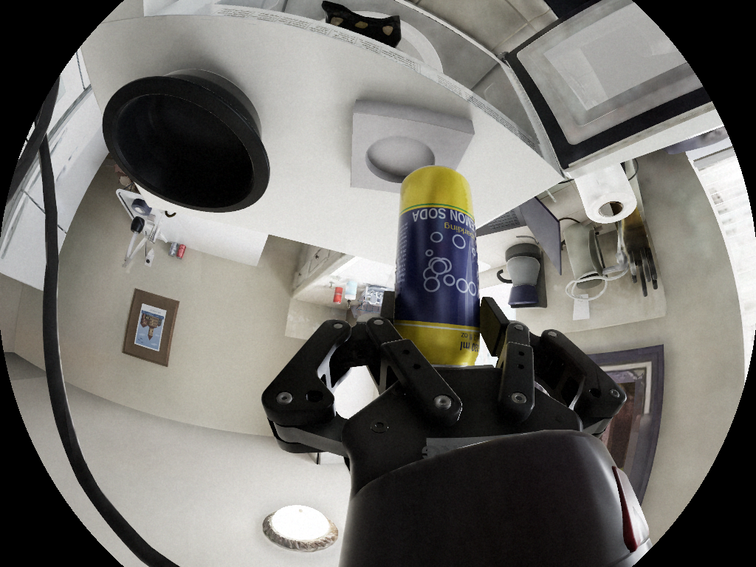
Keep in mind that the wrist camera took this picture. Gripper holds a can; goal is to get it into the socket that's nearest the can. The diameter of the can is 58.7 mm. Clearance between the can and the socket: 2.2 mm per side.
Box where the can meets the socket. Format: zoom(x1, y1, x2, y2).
zoom(270, 100, 580, 410)
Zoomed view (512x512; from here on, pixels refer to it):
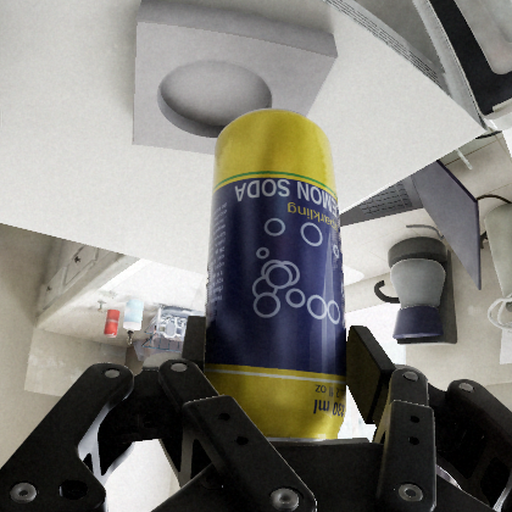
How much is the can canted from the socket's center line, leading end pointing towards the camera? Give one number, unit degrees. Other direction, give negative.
-1.3
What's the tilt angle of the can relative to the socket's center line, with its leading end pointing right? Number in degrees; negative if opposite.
-0.6
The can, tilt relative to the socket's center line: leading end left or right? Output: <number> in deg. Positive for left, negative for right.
0.6
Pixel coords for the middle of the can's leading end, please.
(272, 141)
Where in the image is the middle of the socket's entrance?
(214, 102)
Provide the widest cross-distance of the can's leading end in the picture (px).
100
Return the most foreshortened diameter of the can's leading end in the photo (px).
65
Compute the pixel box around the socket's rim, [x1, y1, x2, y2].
[156, 58, 272, 138]
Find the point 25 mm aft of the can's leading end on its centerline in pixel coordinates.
(274, 180)
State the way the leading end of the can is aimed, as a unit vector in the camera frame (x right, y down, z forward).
[0.09, -0.94, 0.33]
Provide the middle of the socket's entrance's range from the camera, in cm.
24.5 cm
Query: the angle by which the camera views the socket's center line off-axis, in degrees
45.4
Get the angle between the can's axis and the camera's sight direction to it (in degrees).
49.1
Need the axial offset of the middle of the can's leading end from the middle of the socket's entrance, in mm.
27.1
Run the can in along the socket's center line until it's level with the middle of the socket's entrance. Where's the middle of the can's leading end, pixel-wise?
(271, 104)
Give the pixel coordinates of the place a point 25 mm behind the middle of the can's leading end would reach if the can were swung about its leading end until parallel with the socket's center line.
(273, 181)
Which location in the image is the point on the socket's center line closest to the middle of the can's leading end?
(211, 138)
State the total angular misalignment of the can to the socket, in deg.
1.4
